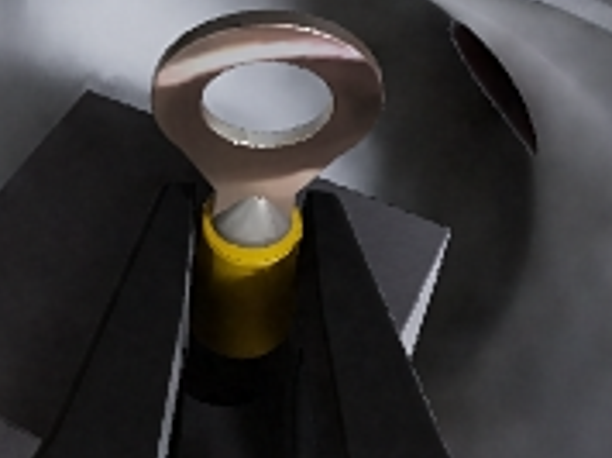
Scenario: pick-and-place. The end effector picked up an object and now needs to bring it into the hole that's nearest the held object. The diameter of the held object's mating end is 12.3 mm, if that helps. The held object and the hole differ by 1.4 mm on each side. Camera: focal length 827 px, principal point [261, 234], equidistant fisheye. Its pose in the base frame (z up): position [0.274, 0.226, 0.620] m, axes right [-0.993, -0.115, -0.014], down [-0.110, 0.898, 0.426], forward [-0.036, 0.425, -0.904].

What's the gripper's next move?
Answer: Tilt the object's back end 4° left and 6° away from the camera, pivoting on its leading end. Shift the object 2 mm left and 1 mm toward the camera. Then slide it straight in.
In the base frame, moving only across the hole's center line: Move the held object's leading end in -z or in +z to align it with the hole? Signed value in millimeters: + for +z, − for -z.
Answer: 1
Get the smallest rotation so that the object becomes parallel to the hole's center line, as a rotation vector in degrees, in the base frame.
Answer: [5, 3, 4]
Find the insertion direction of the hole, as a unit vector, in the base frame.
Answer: [-0.10, 0.87, -0.48]
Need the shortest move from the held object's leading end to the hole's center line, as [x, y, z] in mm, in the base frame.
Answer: [1.5, 0.9, 1.3]
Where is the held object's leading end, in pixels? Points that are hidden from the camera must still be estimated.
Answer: [240, 308]
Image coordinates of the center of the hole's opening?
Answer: [227, 347]
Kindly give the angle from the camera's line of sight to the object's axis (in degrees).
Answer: 25°
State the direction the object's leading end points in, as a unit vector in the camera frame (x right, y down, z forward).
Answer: [-0.08, 0.50, 0.86]
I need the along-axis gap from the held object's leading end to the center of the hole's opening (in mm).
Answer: 6 mm
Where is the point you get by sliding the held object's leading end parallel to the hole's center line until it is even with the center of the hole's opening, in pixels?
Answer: [241, 336]
